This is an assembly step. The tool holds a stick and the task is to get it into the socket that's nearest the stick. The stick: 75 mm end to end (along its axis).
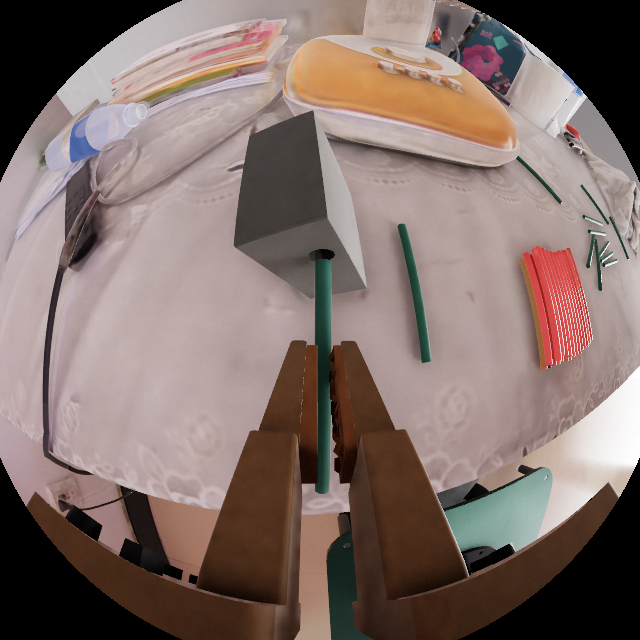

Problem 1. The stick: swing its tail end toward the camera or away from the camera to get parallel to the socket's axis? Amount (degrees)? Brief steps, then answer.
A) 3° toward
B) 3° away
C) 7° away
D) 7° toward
If it were straight, the stick would be seen about 64° from end-on
It's seen about 71° from end-on
Its tail end leans 71 - 64 = 7° away from the camera, so its leading end points toward the camera
So: D
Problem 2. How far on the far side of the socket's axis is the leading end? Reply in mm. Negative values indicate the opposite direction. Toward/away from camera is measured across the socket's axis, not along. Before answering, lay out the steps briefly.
Leading end at (322, 261), socket at (321, 255)
Gap along the axis ≈ 1.9 mm
Pushed straight in, it lands at (322, 255)
Its miss has a component of 0.0 px toward the camera
Scale that way ≈ 1.49 px/mm
Offset = 0.0 / 1.49 = 0.0 mm
So: 0.0
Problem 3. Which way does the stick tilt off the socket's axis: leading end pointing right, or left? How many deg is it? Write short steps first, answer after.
Leading end at (322, 261)
50 mm back along its center line: (322, 424)
If it were straight, that would be at (337, 430)
The difference has a component of 14.8 px left
At about 3.46 px/mm, that's 14.8 / 3.46 = 4.3 mm
Its tail end leans asin(4.3 / 50) = 5° that way, so its leading end points right
So: right, 5°
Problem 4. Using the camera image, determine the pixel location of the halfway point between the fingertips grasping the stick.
(323, 362)
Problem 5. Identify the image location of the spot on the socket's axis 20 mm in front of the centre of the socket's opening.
(326, 318)
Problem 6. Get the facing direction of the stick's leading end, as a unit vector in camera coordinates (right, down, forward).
[0.00, -1.00, 0.08]
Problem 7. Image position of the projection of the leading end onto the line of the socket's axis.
(321, 261)
